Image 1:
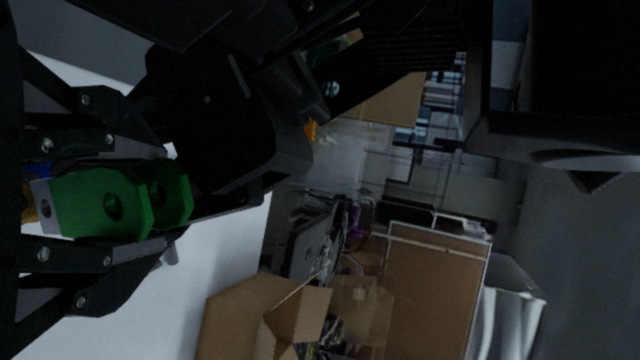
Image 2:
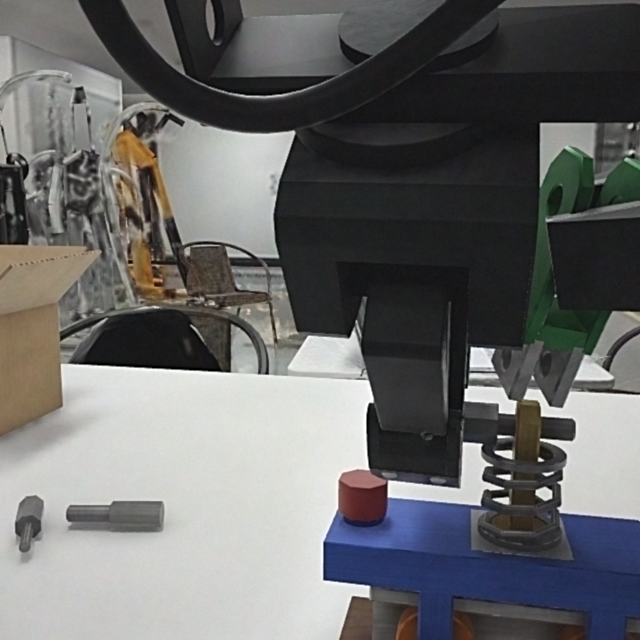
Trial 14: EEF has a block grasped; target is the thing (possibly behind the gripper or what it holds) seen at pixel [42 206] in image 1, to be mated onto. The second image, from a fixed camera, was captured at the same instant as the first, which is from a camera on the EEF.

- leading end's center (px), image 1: [58, 203]
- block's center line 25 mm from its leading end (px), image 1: [87, 201]
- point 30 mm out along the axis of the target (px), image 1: [90, 220]
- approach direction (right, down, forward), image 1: [-0.94, -0.20, 0.26]
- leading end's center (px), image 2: [524, 384]
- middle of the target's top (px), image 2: [528, 402]
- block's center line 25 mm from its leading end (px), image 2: [548, 321]
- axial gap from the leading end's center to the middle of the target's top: 7.1 mm
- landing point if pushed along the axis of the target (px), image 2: [523, 404]
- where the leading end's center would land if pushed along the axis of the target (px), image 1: [47, 199]

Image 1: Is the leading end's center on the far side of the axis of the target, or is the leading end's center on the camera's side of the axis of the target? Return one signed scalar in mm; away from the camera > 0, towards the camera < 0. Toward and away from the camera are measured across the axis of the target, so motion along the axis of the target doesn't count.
+0.8

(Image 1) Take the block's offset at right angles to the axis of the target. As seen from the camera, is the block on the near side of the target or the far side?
far

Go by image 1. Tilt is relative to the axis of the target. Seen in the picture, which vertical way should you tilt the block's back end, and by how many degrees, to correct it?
Down, 9°

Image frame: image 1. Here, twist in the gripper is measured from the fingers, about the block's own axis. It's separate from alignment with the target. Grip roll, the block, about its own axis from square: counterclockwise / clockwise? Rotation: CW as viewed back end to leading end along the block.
counterclockwise

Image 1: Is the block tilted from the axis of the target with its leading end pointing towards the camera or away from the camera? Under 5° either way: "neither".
away

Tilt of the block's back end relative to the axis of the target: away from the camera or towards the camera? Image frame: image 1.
towards
